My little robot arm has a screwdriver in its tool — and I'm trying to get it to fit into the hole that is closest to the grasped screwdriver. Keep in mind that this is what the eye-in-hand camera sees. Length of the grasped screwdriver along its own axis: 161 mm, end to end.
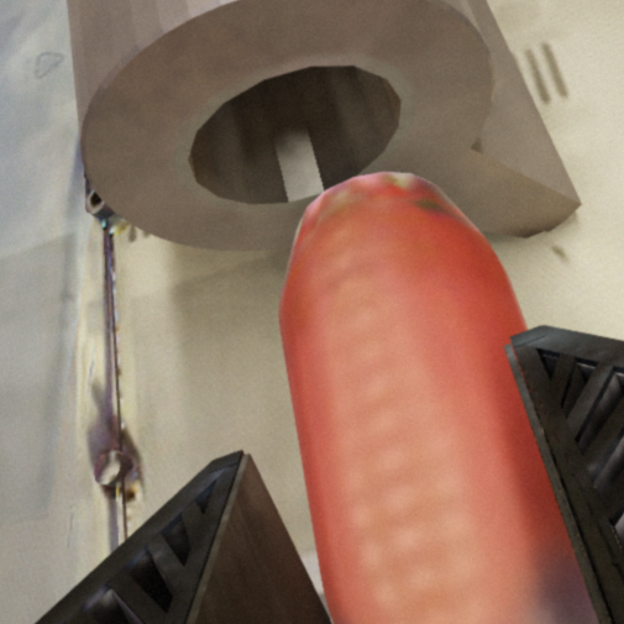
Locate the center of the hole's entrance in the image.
(298, 141)
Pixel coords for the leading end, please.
(361, 206)
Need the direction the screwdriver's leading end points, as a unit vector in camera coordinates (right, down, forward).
[-0.22, -0.78, 0.58]
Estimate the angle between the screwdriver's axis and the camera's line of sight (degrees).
55°
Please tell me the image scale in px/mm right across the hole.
8.9
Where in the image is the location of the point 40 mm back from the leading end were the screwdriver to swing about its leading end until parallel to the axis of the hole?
(482, 607)
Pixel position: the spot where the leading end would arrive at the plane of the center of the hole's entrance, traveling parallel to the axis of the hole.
(337, 126)
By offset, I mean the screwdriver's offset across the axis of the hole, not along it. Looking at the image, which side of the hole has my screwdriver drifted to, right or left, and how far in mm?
Right, 5 mm
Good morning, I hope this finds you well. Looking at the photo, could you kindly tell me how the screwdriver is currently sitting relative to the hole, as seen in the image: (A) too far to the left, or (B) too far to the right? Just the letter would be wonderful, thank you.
B
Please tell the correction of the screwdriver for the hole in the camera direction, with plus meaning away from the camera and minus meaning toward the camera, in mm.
+1 mm
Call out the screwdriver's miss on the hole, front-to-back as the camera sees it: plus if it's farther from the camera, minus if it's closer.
-1 mm
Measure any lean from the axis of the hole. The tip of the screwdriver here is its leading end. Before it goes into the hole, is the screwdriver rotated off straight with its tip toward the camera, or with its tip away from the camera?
It's rotated with its tip away from the camera.
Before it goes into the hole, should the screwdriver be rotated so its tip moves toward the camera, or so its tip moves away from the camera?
It should be rotated so its tip moves toward the camera.
